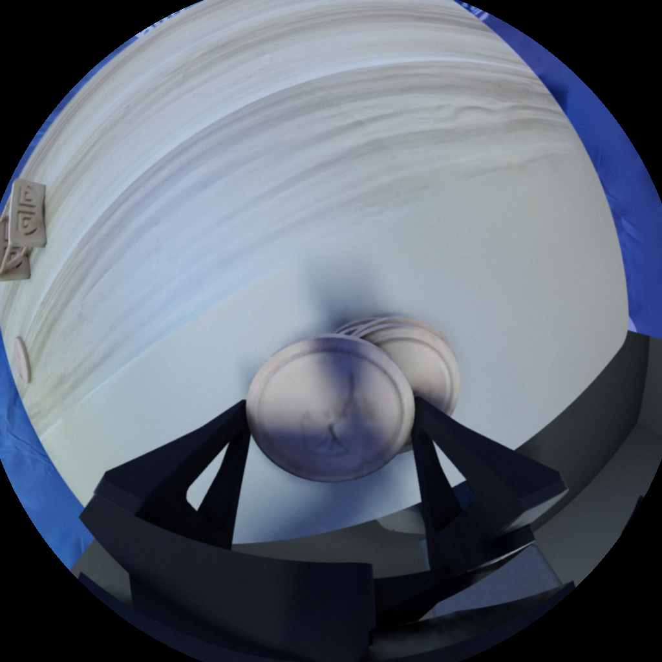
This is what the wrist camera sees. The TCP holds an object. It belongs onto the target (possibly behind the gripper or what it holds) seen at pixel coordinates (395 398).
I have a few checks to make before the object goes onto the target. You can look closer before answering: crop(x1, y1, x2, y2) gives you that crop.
crop(150, 180, 540, 570)
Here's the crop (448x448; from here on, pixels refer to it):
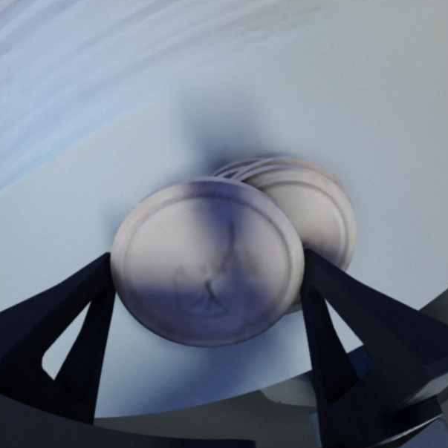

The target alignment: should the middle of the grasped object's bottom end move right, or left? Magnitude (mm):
34 mm right

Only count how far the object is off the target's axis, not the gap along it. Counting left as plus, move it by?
-34 mm

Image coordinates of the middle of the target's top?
(282, 251)

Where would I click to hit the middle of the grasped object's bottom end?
(207, 268)

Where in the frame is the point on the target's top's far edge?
(295, 313)

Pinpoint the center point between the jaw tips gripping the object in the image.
(207, 264)

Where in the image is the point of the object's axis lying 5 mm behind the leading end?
(206, 274)

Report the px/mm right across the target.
2.1

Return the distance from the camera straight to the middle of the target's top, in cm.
13.3 cm

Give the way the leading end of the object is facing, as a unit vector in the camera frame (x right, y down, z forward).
[0.01, -0.17, 0.99]

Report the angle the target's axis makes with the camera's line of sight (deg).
29.8

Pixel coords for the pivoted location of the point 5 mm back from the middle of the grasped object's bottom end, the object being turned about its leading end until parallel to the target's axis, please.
(207, 274)

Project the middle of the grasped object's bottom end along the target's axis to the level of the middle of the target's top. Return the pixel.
(207, 256)
